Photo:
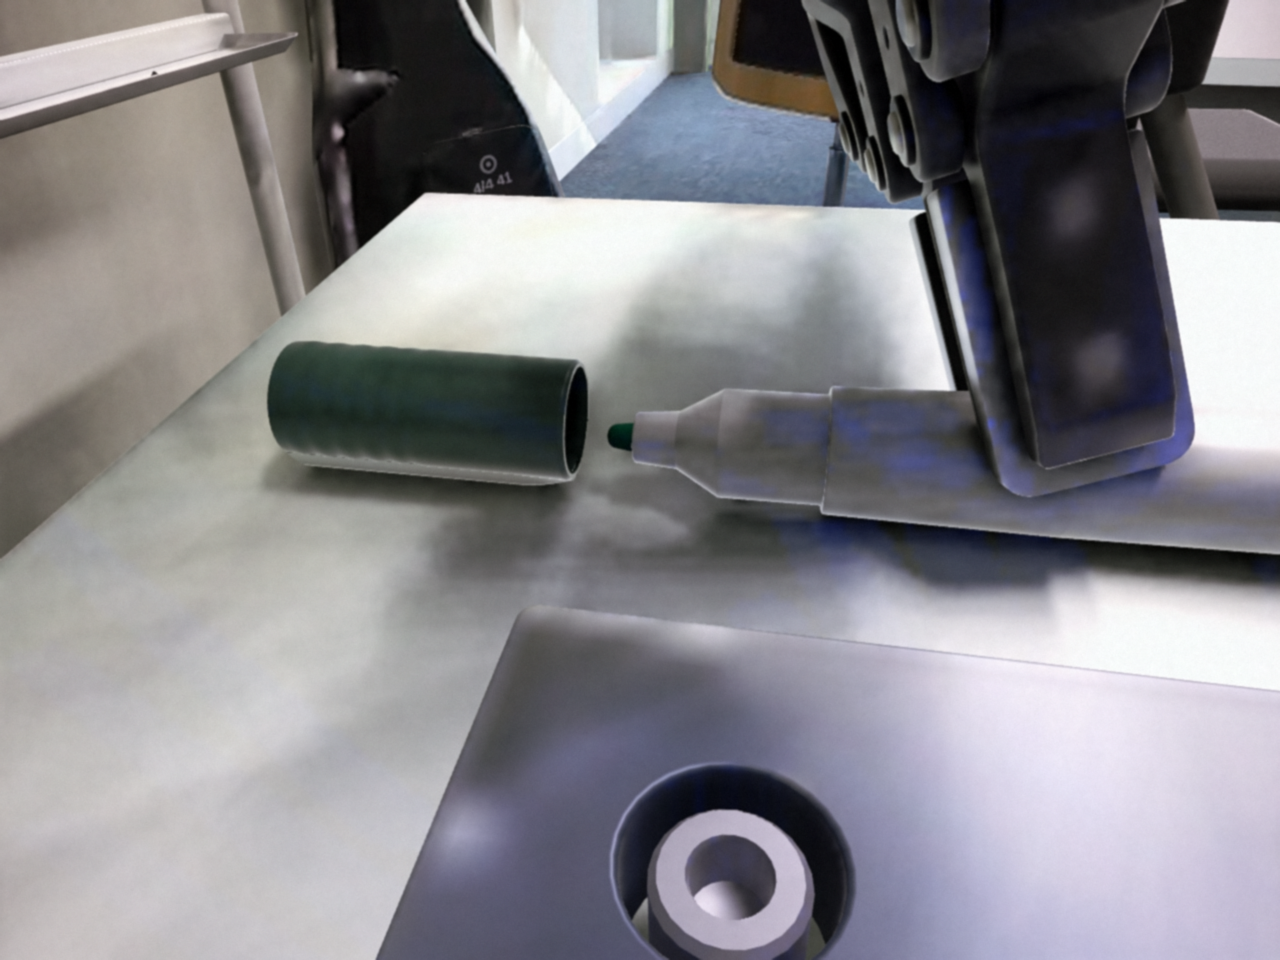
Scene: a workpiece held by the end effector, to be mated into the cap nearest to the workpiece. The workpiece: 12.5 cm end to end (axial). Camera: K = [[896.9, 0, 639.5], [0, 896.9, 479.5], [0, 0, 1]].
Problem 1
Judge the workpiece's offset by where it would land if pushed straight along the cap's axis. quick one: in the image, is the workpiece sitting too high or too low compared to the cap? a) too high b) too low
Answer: b
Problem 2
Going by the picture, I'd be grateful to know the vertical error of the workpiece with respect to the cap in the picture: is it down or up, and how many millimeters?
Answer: Down, 1.7 mm
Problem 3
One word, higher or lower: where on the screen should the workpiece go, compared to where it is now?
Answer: higher
